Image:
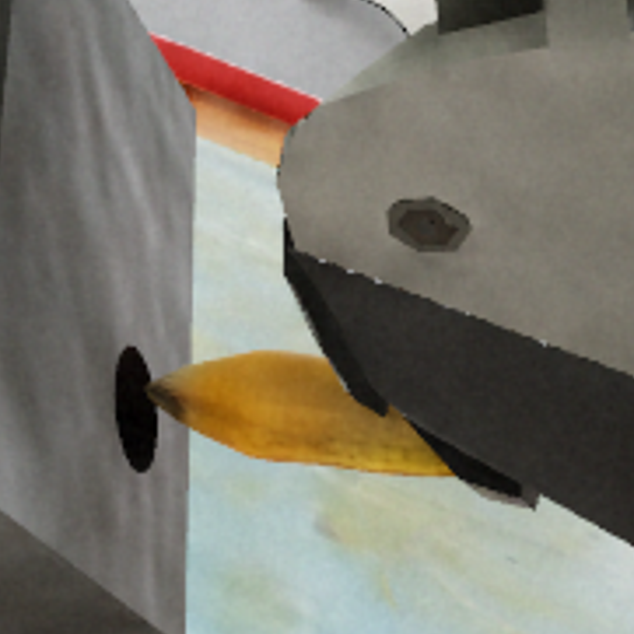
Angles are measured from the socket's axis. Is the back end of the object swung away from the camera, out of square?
No

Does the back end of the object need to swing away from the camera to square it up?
Yes

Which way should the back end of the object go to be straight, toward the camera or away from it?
Away from the camera, by 7°.

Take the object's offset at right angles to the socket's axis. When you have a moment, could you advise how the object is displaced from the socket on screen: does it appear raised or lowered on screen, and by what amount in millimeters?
Raised, 2 mm

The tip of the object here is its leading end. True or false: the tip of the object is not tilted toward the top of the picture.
False
